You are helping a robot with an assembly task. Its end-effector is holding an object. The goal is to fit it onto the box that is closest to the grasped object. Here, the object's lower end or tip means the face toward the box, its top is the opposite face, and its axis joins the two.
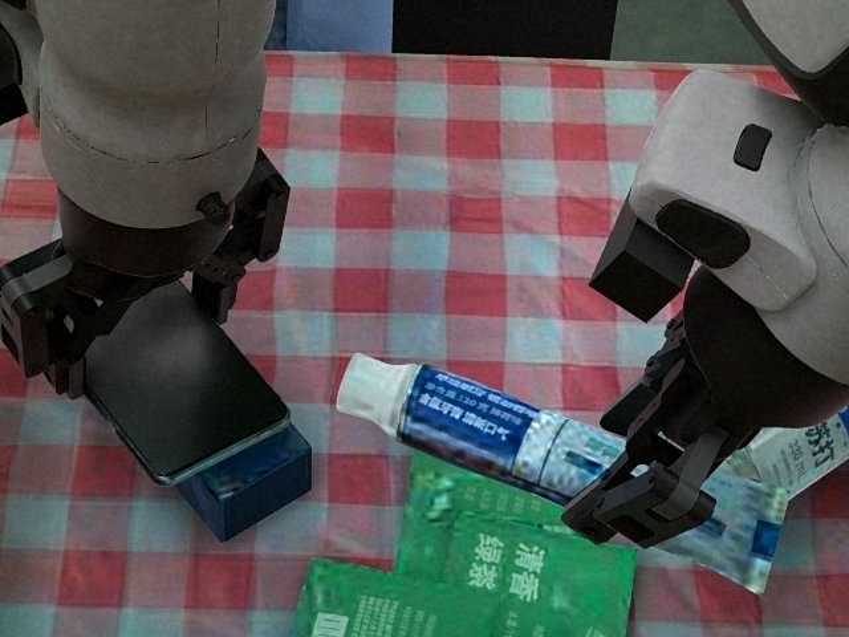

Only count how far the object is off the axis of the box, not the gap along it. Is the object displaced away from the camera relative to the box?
No

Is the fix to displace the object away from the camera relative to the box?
Yes

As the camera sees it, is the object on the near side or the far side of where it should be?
the near side

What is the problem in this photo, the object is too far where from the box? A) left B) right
A
